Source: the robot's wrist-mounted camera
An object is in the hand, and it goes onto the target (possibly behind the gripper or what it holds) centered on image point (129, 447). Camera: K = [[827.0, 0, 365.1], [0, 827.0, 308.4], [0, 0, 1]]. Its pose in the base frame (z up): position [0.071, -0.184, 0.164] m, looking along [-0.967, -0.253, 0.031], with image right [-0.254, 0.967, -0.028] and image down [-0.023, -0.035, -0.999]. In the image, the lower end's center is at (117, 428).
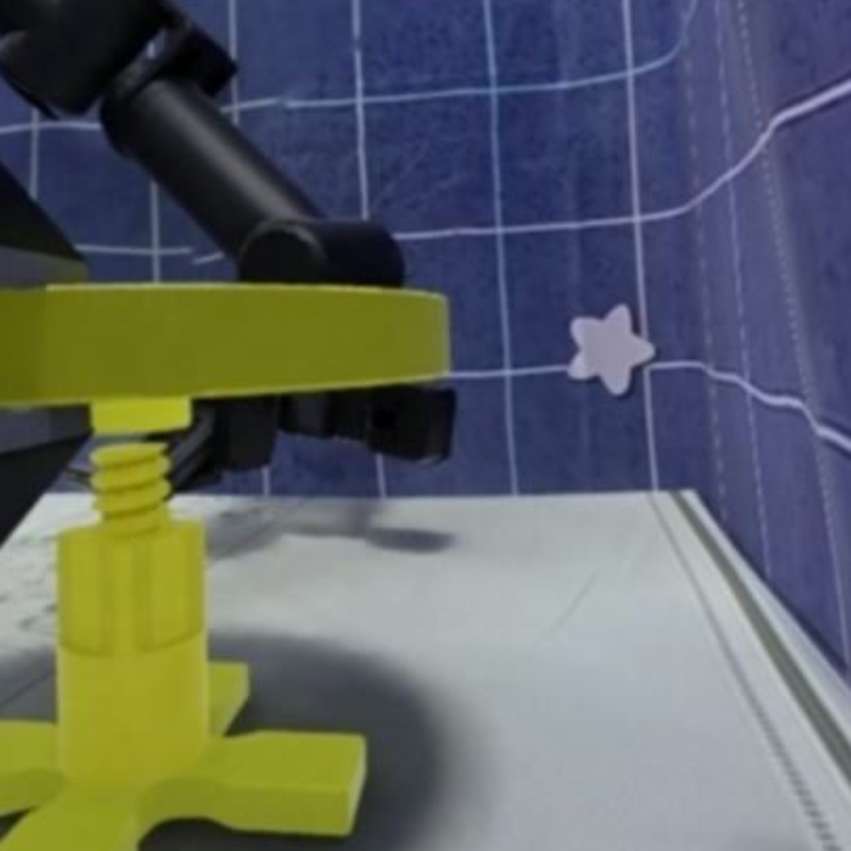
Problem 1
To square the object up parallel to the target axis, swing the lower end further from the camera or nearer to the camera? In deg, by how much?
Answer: further, 1°
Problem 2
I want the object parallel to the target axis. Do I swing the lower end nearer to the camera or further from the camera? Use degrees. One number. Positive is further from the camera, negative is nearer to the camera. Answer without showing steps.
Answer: 1
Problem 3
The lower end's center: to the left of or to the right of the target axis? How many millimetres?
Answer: left, 3.2 mm
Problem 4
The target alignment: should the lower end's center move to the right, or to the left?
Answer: right
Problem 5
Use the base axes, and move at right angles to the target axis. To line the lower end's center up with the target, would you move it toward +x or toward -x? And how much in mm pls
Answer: +x, 0.4 mm
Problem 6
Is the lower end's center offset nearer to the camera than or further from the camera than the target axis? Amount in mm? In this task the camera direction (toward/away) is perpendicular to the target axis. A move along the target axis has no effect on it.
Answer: Hard to tell from this view: probably between 6.0 mm nearer and 15.0 mm further. A closer look or another angle would help.
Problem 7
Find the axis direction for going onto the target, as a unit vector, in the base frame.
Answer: [0.00, 0.00, -1.00]
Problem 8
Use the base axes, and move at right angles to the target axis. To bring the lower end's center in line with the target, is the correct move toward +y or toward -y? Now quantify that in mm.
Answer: +y, 4.0 mm
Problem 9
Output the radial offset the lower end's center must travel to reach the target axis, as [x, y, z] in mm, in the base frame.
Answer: [0.4, 4.0, 0.0]
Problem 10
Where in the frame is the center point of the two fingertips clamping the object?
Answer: (23, 349)
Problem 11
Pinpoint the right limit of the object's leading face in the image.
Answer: (190, 424)
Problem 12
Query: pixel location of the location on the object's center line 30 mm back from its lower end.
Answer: (115, 325)
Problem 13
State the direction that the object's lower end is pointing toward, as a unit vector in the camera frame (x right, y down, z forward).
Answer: [0.03, 1.00, -0.05]
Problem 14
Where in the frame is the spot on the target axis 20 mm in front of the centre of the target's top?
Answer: (128, 378)
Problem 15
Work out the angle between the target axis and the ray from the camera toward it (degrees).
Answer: 83°
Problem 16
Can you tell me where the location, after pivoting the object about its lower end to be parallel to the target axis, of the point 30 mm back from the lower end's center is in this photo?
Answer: (116, 325)
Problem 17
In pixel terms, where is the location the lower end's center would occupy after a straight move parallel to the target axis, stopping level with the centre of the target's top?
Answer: (118, 447)
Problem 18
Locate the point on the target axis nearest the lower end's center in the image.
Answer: (129, 428)
